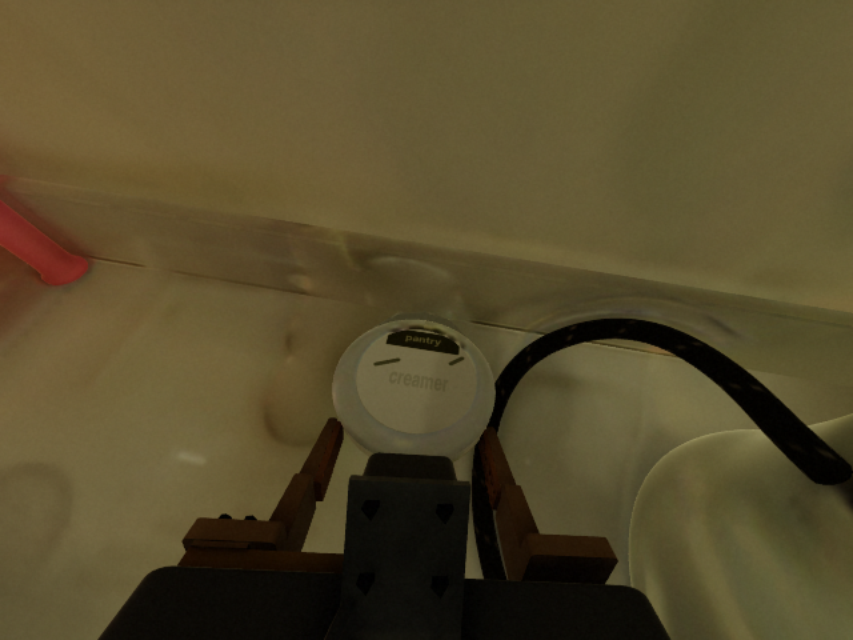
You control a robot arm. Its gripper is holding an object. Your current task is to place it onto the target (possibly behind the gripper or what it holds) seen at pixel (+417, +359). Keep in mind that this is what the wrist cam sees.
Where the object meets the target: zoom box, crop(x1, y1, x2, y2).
crop(230, 240, 600, 610)
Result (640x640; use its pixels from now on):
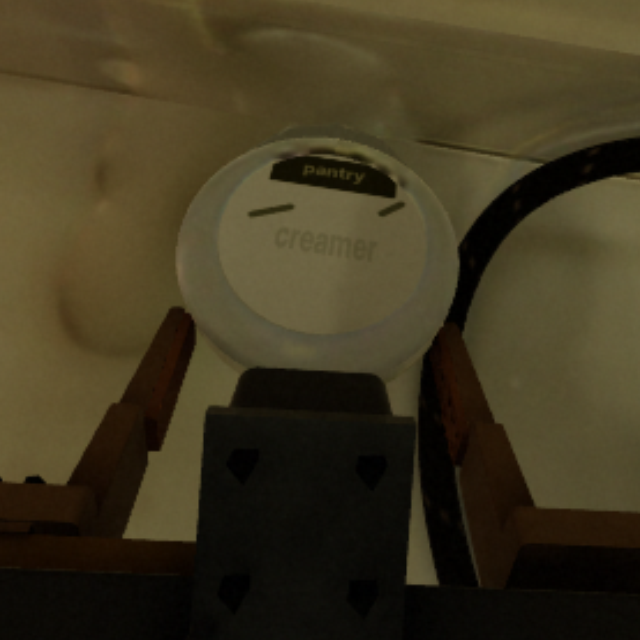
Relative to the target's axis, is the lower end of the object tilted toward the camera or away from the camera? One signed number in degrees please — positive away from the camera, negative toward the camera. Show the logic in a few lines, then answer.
If it were straight, the object would be seen about 18° from end-on
It's seen about 29° from end-on
Its top leans 29 - 18 = 11° away from the camera, so its lower end points toward the camera
Final answer: -11
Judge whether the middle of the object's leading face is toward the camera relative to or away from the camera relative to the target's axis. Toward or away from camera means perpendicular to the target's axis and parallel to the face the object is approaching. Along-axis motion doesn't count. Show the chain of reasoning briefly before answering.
Lower end at (320, 260), target at (323, 206)
Gap along the axis ≈ 18.6 mm
Pushed straight on, it lands at (318, 276)
Its miss has a component of 69.9 px toward the camera
Scale that way ≈ 2.48 px/mm
Offset = 69.9 / 2.48 = 28.2 mm
Final answer: Toward
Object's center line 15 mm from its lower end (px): (322, 237)
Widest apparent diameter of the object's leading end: 266 px
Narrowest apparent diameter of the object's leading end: 238 px
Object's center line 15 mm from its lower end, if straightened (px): (321, 245)
